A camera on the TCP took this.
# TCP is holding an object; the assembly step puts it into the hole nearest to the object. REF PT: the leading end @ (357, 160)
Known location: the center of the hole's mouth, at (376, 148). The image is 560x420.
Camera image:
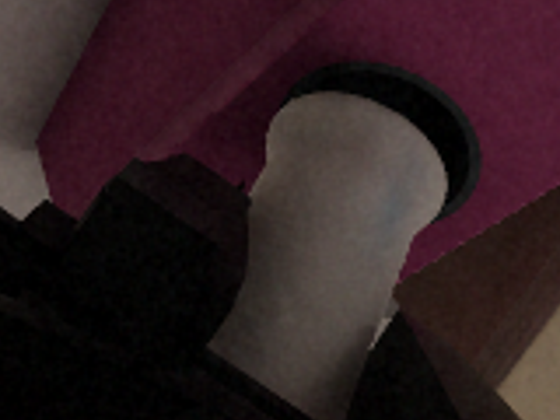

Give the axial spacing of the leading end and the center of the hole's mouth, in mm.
4.2
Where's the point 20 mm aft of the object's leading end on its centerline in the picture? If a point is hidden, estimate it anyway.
(310, 260)
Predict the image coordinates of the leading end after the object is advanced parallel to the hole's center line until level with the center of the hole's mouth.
(363, 144)
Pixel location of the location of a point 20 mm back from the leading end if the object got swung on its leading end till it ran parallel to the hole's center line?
(321, 252)
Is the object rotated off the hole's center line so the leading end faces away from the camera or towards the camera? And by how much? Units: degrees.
8° towards
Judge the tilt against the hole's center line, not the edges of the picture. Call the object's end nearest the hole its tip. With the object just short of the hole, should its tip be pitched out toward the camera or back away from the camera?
Back away from the camera
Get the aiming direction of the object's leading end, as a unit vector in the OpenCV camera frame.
[0.35, -0.58, 0.74]
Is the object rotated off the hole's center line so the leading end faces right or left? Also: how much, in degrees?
3° right
